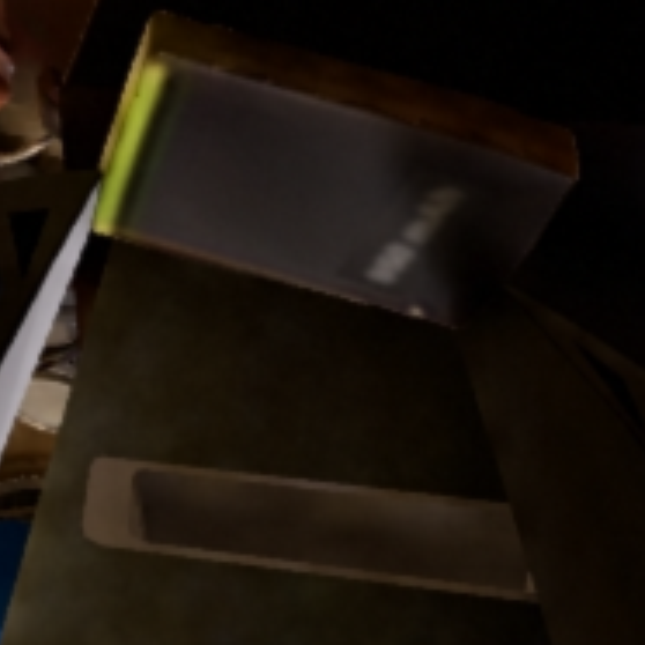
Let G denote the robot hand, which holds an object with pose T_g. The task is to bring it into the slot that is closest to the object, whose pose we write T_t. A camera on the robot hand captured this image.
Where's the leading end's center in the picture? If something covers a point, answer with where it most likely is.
(281, 269)
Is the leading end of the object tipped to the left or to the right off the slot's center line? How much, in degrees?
left, 15°
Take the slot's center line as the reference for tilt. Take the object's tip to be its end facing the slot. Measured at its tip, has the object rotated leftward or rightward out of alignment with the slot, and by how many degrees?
Leftward, 15°
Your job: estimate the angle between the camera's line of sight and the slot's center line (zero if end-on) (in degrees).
28°
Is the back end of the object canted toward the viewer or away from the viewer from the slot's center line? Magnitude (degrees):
toward, 4°
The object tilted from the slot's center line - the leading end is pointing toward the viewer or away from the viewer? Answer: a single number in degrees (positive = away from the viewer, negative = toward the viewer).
4
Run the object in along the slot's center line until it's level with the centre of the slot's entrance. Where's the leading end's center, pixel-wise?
(286, 423)
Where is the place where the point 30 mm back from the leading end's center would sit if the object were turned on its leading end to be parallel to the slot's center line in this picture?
(276, 110)
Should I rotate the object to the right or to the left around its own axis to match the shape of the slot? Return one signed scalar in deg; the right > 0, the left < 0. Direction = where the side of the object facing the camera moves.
-1
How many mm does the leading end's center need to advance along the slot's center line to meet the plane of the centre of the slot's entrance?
36.7 mm
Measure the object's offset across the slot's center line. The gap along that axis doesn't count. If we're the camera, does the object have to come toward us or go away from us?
toward us
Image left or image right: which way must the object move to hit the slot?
Image right
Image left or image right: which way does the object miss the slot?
Image left
